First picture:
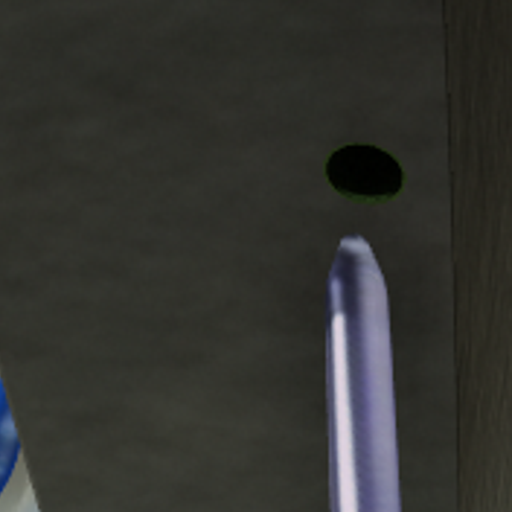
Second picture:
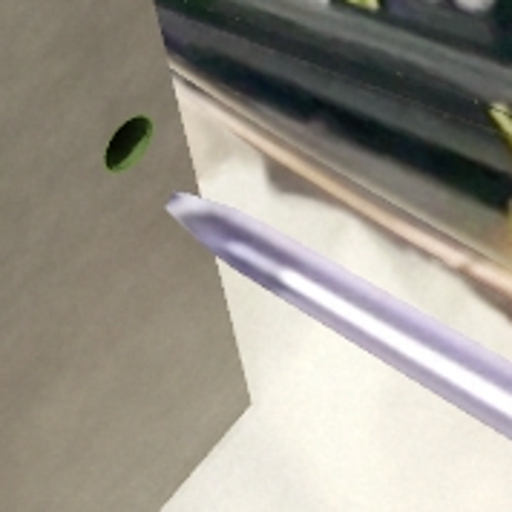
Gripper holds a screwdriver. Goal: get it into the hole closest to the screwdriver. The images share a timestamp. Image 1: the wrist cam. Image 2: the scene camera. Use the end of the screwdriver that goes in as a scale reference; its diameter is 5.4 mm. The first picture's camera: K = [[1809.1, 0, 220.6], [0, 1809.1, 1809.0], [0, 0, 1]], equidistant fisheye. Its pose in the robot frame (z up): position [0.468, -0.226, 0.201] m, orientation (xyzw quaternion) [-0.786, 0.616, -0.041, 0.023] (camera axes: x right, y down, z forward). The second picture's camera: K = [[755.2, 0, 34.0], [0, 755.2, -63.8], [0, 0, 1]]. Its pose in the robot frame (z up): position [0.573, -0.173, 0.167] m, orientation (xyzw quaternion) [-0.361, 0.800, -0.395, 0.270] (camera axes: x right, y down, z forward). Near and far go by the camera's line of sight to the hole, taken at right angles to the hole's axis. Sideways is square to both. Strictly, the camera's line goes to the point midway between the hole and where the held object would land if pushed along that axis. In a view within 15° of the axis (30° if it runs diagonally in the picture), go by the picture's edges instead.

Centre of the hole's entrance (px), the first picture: (364, 173)
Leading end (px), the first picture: (353, 242)
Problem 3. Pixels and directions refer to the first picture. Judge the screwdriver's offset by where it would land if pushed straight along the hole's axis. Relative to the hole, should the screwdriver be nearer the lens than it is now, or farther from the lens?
Nearer
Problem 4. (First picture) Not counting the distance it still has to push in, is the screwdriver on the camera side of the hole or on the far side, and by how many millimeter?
On the far side, 4.4 mm.
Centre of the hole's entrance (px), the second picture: (129, 143)
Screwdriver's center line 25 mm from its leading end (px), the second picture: (428, 350)
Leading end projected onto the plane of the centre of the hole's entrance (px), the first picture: (365, 213)
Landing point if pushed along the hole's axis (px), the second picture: (136, 169)
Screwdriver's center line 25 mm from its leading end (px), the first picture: (363, 428)
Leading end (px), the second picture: (171, 200)
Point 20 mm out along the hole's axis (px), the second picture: (288, 274)
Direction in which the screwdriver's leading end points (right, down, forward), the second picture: [-0.77, -0.32, 0.55]
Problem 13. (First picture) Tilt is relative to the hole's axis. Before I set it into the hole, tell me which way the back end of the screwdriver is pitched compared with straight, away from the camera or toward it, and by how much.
Away from the camera by 2°
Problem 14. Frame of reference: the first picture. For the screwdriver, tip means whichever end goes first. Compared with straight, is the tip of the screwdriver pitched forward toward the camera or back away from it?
The tip is pitched forward toward the camera.
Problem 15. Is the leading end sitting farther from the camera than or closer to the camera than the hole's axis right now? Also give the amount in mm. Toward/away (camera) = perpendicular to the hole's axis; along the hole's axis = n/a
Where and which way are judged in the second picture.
Farther, 4.3 mm
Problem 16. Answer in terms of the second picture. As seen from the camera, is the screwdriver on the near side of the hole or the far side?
far
